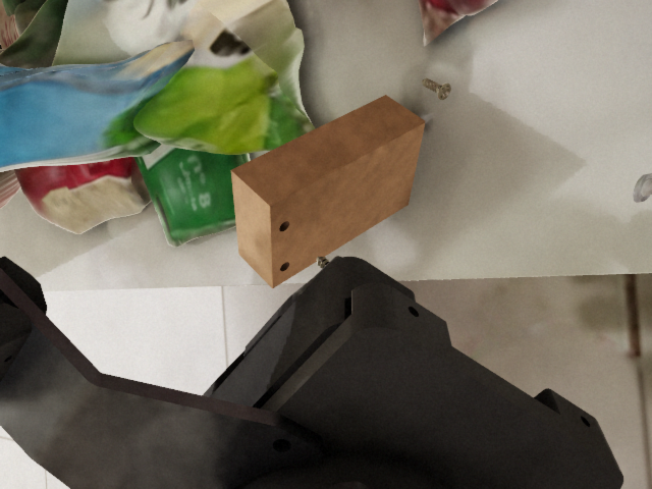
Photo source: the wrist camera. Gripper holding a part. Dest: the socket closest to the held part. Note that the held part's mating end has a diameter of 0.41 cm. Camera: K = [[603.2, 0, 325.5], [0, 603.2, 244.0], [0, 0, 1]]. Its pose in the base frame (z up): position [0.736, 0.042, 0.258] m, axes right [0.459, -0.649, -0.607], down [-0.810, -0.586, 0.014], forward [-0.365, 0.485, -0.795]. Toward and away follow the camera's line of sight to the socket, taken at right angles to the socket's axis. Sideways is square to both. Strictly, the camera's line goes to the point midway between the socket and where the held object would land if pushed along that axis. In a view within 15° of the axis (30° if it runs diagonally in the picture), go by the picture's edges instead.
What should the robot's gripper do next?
Swing the part's rear end 3 deg closer to the camera, pivoting on its leading end. Move the part 4 mm farther from the camera. Then slide it straight in.

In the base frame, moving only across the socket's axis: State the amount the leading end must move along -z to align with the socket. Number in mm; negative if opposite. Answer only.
4

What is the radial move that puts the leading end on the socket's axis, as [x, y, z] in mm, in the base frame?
[-1.7, 0.0, -3.6]

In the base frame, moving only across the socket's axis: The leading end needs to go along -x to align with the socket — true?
Yes

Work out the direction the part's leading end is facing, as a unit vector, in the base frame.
[0.01, 1.00, 0.06]
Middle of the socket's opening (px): (284, 226)
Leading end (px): (317, 257)
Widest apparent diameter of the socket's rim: 13 px
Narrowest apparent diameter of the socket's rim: 7 px
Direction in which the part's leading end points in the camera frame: [-0.68, -0.59, 0.43]
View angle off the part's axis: 65 deg
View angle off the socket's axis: 57 deg
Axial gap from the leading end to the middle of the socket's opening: 22 mm
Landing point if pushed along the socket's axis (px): (280, 222)
